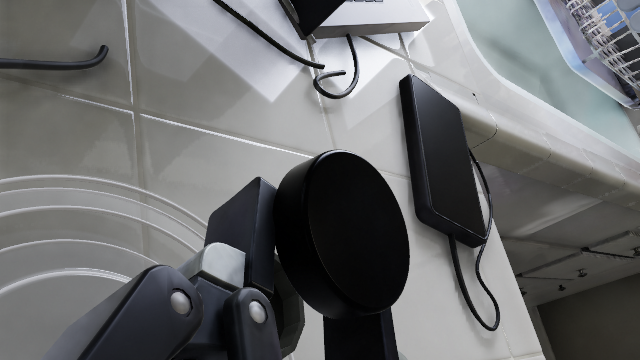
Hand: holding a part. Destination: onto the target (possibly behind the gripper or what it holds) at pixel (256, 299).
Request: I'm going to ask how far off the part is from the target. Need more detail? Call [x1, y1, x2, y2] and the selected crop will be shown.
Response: [120, 60, 420, 360]
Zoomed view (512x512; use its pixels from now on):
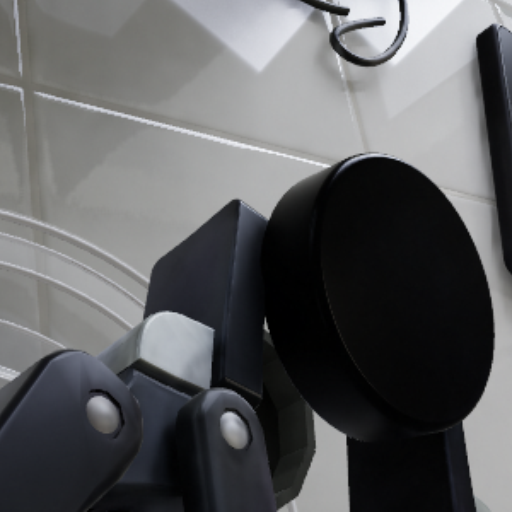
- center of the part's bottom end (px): [359, 303]
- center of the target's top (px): [232, 408]
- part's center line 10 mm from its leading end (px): [406, 288]
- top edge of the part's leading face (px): [309, 176]
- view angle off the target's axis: 40 degrees
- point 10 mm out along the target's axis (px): [266, 391]
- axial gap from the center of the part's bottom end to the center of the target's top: 31 mm
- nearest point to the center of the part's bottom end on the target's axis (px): [345, 350]
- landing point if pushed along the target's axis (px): [249, 364]
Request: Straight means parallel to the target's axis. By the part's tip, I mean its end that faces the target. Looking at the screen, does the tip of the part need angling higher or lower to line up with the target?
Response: Lower
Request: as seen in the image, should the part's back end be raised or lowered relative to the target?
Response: it should be raised.
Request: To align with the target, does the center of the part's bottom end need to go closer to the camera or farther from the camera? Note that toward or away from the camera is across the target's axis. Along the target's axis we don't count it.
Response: closer
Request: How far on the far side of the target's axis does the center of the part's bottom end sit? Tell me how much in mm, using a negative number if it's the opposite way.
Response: 8
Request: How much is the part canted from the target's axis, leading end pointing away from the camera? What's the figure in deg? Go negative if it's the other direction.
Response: -1
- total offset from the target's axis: 10 mm
